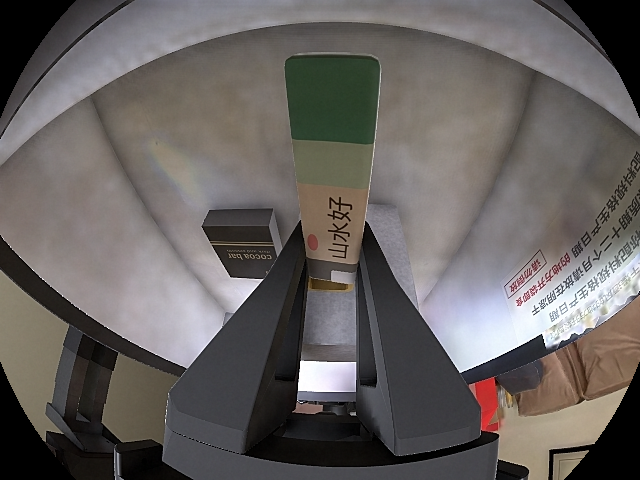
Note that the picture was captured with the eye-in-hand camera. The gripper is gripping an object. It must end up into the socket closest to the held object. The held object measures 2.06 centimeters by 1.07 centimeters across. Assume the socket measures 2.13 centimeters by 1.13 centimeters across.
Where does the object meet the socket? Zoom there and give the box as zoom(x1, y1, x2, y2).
zoom(220, 70, 490, 340)
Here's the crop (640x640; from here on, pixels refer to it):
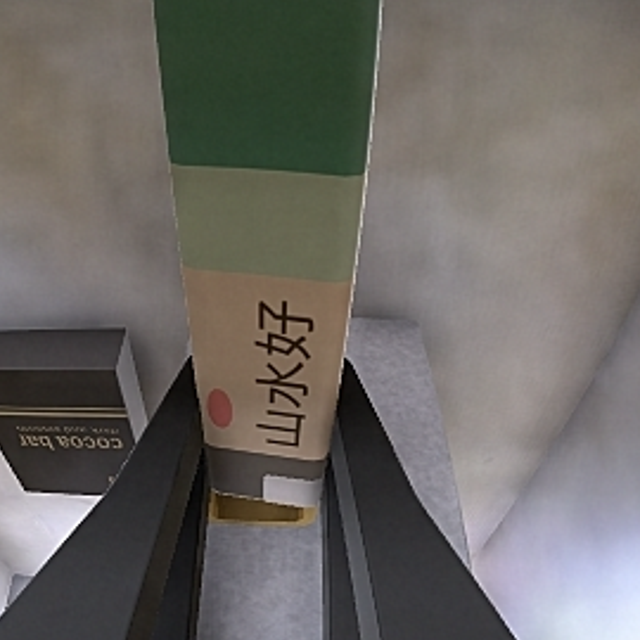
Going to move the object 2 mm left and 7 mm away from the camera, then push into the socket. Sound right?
Not yet. Turn the object 9° counterclockwise, as seen from its tail end. Then make that move, and guide it straight in.
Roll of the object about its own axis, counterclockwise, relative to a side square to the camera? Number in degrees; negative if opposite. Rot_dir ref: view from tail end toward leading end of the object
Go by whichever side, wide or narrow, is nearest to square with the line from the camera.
-9
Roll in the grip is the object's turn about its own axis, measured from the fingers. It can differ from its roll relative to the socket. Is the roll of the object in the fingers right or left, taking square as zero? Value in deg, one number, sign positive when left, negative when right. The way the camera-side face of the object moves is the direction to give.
8
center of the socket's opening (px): (258, 498)
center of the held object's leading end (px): (267, 483)
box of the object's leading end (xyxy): [210, 455, 323, 512]
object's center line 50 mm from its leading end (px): (270, 252)
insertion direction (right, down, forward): [0.03, 0.64, 0.76]
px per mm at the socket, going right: 4.6
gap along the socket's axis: 17 mm
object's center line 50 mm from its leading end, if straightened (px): (272, 253)
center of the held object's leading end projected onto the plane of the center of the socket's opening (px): (266, 525)
